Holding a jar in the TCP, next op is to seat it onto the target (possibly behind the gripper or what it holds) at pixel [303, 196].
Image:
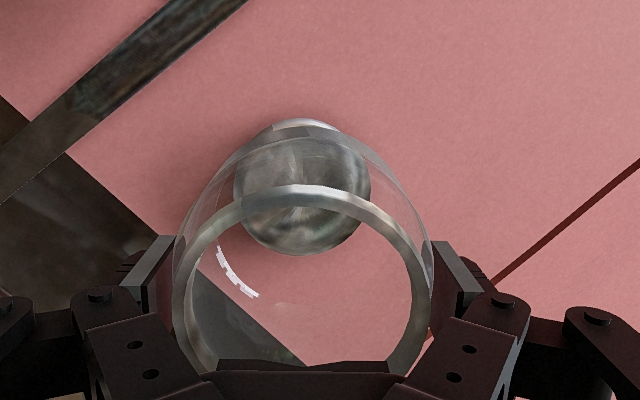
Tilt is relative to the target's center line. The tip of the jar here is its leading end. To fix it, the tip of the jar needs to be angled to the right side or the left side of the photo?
It needs to be angled to the left side.
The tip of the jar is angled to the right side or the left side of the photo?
It is angled to the right side.
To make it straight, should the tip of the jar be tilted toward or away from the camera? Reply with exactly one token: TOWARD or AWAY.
TOWARD
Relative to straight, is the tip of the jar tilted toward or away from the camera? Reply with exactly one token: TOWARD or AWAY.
AWAY
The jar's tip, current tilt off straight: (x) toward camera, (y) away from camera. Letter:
y
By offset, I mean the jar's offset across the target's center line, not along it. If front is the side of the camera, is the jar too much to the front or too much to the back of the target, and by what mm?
Too much to the front, 8.1 mm.
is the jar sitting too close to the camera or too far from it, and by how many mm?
too close to the camera, 8.1 mm
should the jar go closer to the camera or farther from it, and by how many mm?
farther from the camera, 8.1 mm
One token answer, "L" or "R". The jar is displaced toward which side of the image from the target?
L
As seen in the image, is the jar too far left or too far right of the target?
Too far left
